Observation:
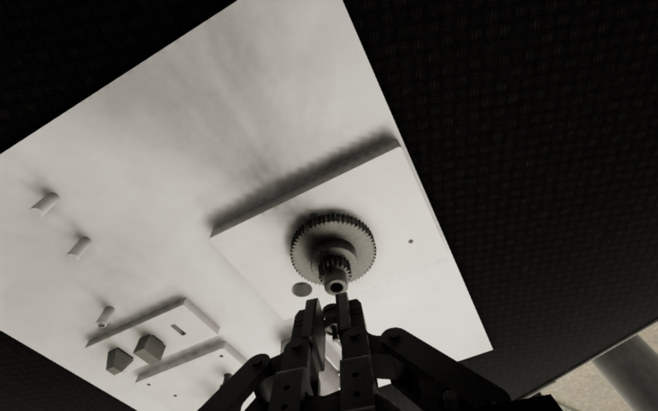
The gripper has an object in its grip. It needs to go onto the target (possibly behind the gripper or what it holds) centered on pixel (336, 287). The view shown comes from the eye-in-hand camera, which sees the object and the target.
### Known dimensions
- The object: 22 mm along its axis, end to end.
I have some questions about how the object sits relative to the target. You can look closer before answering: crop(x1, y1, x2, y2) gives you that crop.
crop(290, 250, 400, 360)
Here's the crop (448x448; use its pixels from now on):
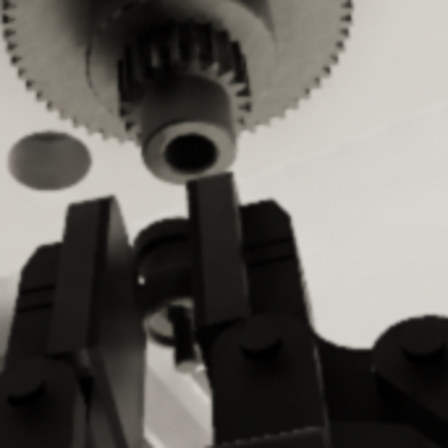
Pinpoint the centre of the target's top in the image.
(189, 154)
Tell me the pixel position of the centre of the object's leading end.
(175, 244)
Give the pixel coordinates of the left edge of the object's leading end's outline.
(131, 248)
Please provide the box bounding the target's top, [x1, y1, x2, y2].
[141, 120, 237, 187]
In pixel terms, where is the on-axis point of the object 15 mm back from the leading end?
(183, 328)
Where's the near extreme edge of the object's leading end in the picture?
(172, 215)
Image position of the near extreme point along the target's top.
(187, 120)
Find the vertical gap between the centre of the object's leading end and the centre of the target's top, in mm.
12.9
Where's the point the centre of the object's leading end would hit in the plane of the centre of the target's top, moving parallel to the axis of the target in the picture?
(170, 181)
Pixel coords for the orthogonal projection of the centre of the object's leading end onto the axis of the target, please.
(195, 217)
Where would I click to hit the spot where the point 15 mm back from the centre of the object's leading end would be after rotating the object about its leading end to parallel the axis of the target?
(182, 326)
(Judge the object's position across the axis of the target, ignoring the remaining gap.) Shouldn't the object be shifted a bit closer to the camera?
Yes
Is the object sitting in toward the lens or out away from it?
out
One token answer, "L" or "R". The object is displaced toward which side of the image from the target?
L
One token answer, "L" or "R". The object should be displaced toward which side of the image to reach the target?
R
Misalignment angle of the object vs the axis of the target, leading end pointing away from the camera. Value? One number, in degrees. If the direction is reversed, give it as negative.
-2
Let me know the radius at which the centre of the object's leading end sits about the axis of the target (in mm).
6.7
